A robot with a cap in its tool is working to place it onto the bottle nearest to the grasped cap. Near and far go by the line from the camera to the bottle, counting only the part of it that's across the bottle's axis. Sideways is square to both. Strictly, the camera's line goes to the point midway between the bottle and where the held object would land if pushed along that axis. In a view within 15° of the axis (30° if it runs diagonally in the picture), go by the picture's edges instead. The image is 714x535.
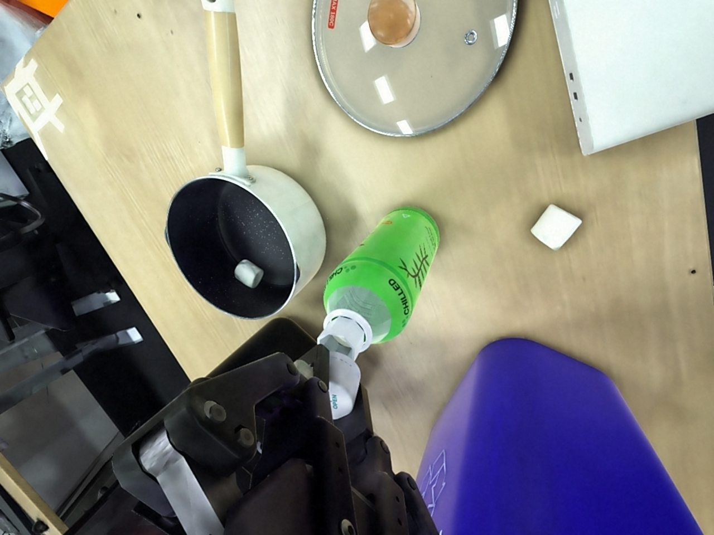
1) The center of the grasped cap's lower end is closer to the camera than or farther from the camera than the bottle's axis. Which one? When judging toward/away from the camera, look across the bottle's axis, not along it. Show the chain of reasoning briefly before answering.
Leading end at (334, 371), bottle at (335, 350)
Gap along the axis ≈ 8.2 mm
Pushed straight on, it lands at (340, 361)
Its miss has a component of 7.1 px farther from the camera
Scale that way ≈ 1.24 px/mm
Offset = 7.1 / 1.24 = 5.7 mm
Answer: Farther
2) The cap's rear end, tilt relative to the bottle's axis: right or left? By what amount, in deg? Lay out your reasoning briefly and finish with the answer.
Leading end at (334, 371)
10 mm back along its center line: (330, 384)
If it were straight, that would be at (327, 383)
The difference has a component of 3.0 px right
At about 1.87 px/mm, that's 3.0 / 1.87 = 1.6 mm
Its rear end leans asin(1.6 / 10) = 9° that way, so its leading end points left
Answer: Right, 9 deg
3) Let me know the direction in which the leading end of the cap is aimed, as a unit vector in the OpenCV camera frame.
[0.19, -0.47, 0.86]
